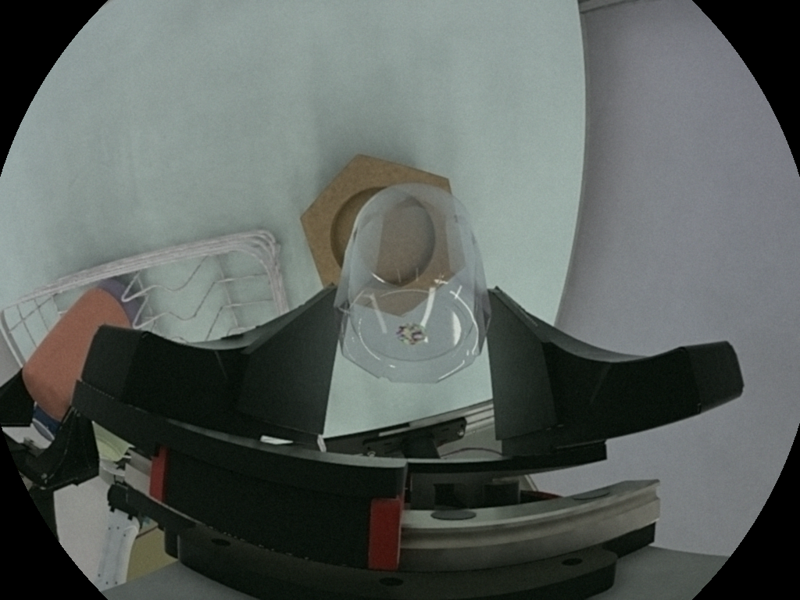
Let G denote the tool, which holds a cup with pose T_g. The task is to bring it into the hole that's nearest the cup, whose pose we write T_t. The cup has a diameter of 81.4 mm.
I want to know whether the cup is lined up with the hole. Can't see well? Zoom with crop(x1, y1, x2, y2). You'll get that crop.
crop(260, 120, 570, 430)
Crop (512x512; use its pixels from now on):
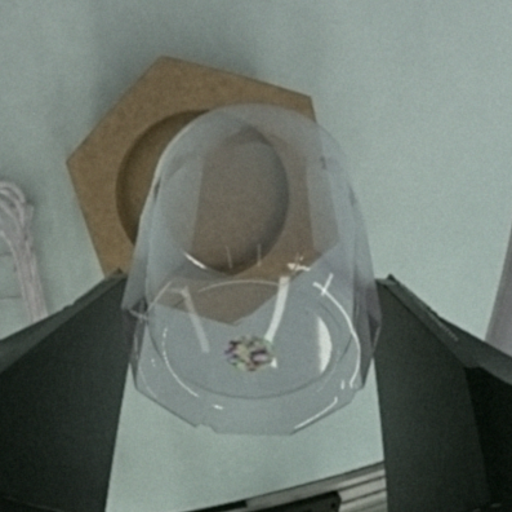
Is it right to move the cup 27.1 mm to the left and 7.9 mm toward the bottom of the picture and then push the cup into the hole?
No. Swing the cup's rear end 13° toward the top of the picture, pivoting on its leading end. Then make that move, and push it straight in.
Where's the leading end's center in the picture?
(254, 199)
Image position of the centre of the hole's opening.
(200, 198)
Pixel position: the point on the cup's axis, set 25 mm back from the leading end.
(253, 230)
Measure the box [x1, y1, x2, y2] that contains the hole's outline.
[115, 109, 289, 280]
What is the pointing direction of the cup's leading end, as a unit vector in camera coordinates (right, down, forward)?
[0.06, -0.61, 0.79]
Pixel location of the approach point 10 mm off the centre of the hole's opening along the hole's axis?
(197, 203)
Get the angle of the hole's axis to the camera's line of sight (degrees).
16°
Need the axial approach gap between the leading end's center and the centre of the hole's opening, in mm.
34.6 mm
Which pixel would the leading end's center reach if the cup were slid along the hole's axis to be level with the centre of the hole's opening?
(256, 183)
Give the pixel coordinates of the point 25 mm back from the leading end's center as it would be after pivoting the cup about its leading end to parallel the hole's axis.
(251, 215)
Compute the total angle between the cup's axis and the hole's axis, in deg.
13°
